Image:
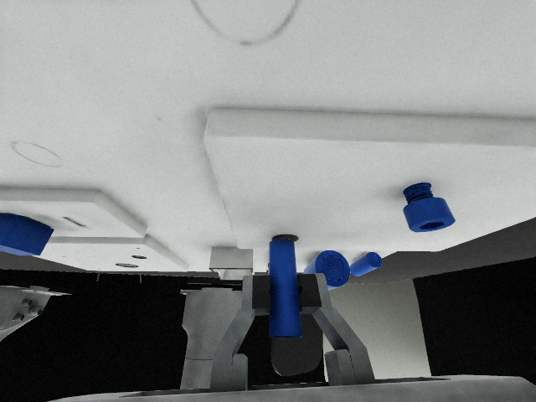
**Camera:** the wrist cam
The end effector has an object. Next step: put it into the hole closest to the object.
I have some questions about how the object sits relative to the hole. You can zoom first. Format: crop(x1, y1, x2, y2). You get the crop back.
crop(190, 200, 350, 360)
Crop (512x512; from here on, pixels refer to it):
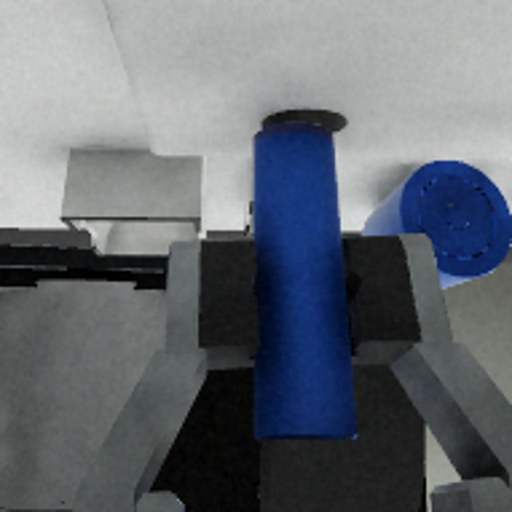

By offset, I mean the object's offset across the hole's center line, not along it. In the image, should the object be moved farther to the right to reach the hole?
Yes

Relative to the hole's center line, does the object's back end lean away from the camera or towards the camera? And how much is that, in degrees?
5° towards

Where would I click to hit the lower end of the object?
(293, 137)

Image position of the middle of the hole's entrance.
(304, 124)

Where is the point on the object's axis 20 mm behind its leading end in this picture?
(298, 240)

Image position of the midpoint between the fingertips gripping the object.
(295, 240)

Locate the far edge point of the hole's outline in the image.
(304, 137)

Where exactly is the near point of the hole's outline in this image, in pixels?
(304, 109)

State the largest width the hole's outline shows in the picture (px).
86

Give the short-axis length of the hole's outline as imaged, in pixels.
28

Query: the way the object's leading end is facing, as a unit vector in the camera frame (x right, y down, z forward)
[-0.01, -0.82, 0.57]

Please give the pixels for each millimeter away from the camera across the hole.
1.7

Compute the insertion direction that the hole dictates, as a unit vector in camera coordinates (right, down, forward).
[0.00, -0.87, 0.50]

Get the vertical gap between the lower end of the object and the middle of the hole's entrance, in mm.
2

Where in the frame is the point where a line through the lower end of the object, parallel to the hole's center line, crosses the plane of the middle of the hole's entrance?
(292, 129)

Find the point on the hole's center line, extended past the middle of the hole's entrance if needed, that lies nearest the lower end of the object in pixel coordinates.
(304, 132)

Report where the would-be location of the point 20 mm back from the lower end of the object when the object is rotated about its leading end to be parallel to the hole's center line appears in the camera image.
(296, 242)

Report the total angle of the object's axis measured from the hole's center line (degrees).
5

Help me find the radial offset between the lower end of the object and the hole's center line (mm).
4
